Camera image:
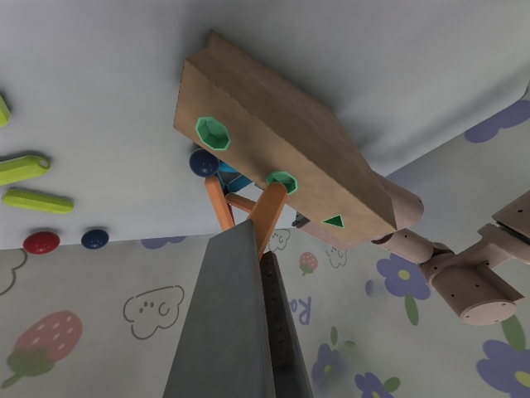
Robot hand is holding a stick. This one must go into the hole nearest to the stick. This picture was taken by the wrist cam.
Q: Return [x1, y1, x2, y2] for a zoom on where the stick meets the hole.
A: [220, 130, 340, 250]
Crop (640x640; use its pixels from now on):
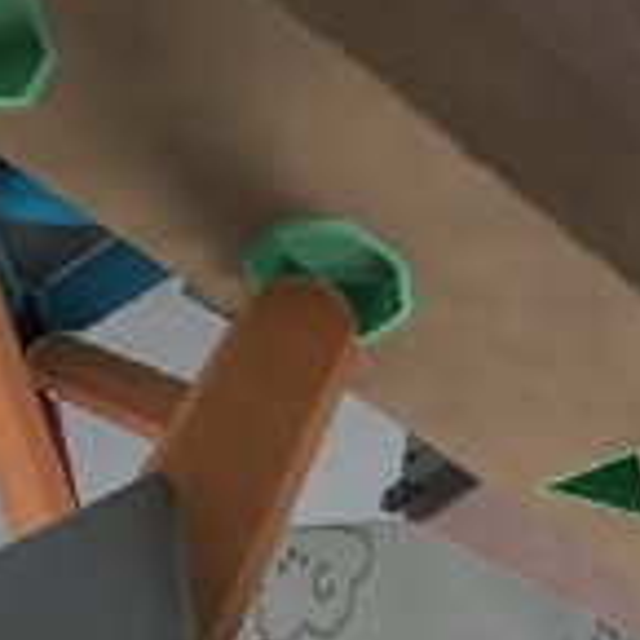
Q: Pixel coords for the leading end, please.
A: (312, 305)
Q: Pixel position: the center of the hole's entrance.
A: (326, 284)
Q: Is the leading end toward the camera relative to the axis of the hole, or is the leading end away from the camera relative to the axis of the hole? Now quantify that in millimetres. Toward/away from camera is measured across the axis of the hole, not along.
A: Away, 2.3 mm
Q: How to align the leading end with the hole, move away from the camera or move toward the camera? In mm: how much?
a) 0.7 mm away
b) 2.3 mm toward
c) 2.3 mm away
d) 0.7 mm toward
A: b
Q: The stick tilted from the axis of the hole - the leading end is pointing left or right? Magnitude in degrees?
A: Right, 6.0°
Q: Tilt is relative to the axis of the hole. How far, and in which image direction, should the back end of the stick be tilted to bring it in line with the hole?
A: 6.0° to the right
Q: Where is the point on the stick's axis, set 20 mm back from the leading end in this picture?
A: (265, 395)
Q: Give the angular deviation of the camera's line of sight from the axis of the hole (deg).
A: 46.9°
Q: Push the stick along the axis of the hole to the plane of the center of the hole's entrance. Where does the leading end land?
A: (317, 292)
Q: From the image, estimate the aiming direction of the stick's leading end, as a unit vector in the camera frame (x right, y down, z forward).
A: [0.36, -0.64, 0.68]
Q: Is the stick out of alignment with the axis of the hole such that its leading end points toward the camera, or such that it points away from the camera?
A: Away
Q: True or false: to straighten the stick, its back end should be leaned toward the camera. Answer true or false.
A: false
